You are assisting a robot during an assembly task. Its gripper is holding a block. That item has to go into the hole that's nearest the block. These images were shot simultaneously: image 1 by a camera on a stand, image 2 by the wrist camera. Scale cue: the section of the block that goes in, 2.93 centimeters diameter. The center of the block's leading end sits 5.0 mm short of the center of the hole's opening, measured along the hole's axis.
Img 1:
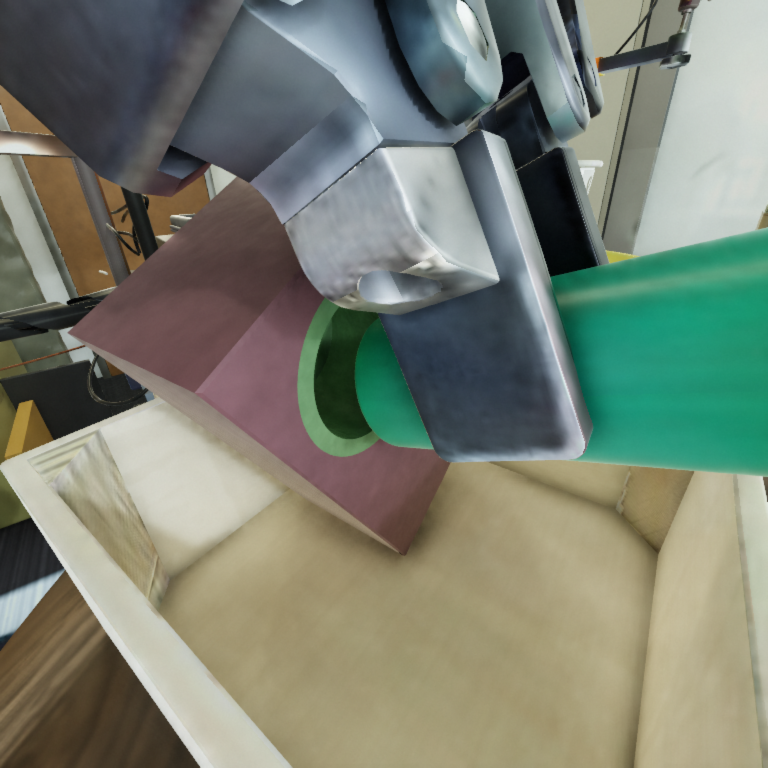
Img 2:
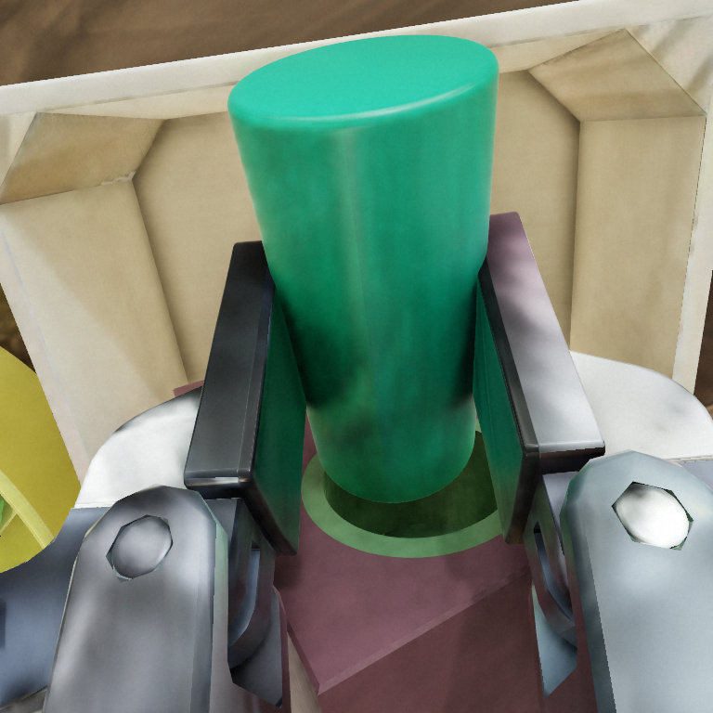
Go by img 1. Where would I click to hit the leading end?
(399,379)
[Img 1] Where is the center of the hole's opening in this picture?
(370,363)
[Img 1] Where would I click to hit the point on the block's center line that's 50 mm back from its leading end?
(692,352)
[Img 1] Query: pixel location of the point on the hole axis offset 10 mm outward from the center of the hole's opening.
(410,374)
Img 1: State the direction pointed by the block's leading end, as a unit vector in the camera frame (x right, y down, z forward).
[-0.75, 0.06, 0.66]
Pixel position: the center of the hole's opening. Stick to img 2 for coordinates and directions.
(416,470)
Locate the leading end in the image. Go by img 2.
(394,435)
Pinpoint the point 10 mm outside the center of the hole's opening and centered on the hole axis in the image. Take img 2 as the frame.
(411,421)
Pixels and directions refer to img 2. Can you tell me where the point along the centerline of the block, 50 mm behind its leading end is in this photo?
(360,171)
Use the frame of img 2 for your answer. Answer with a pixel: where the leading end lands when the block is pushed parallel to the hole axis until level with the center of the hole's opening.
(396,458)
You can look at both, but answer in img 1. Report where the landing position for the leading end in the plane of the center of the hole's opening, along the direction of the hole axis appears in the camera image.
(380,374)
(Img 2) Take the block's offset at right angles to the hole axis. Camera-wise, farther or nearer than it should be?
Farther
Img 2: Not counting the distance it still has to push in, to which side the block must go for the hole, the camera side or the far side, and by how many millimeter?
To the camera side, 4 mm.
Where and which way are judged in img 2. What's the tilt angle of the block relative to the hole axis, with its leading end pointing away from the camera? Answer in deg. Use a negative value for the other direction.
19
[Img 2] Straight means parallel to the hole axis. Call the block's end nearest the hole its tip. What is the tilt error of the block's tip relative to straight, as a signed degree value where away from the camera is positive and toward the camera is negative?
+19°
